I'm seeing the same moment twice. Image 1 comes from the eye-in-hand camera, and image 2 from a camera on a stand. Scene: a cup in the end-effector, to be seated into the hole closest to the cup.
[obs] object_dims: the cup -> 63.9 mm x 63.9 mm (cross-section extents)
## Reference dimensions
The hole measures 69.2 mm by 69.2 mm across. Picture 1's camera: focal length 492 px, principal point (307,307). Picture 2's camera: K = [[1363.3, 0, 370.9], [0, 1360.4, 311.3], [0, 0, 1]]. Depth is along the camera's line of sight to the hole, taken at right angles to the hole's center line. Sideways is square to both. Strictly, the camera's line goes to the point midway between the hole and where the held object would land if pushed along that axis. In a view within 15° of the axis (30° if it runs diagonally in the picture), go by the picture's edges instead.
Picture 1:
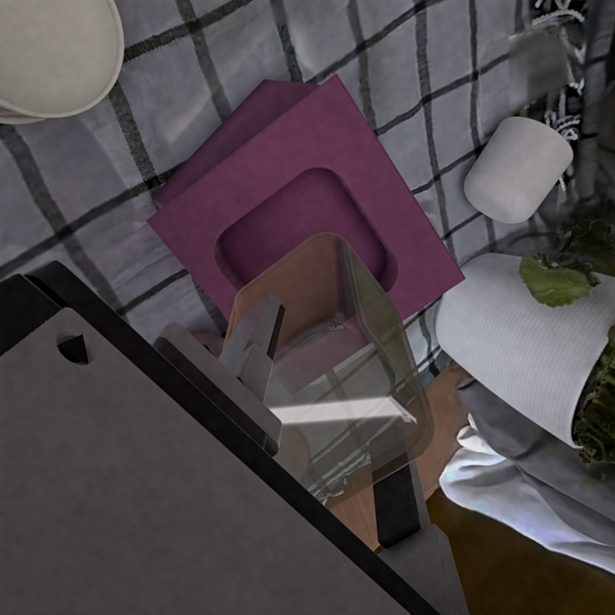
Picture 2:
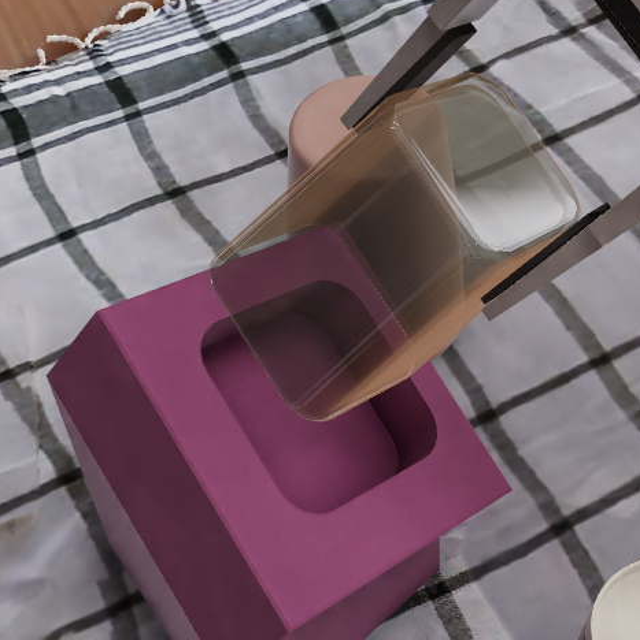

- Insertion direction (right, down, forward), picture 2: [-0.51, 0.46, 0.73]
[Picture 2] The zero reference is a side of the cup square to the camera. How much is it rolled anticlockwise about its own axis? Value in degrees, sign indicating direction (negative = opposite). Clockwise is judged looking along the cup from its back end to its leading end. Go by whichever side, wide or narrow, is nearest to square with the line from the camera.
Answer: -12.9
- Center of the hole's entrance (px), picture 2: (323,390)
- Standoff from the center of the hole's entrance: 4 mm
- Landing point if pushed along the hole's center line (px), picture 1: (316,312)
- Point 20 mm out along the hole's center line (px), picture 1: (310,273)
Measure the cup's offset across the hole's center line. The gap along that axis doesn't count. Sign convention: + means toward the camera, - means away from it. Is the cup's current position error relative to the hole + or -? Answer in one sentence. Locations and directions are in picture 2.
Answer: The error is -.
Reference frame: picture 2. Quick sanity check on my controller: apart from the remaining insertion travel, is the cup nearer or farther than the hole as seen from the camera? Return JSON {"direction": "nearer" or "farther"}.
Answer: {"direction": "farther"}
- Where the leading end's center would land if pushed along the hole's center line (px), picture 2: (310,322)
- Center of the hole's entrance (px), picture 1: (307,262)
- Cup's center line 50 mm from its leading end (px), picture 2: (403,236)
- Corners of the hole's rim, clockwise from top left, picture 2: (184,334), (342,270), (451,443), (302,528)
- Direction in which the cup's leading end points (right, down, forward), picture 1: [0.00, -0.35, 0.94]
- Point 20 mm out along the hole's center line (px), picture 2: (354,363)
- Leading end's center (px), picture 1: (317,314)
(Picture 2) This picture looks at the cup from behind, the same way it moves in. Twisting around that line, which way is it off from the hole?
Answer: Counterclockwise.
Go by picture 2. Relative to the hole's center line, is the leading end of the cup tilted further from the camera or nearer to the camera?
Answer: Nearer
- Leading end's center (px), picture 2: (316,316)
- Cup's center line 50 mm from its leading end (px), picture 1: (319,363)
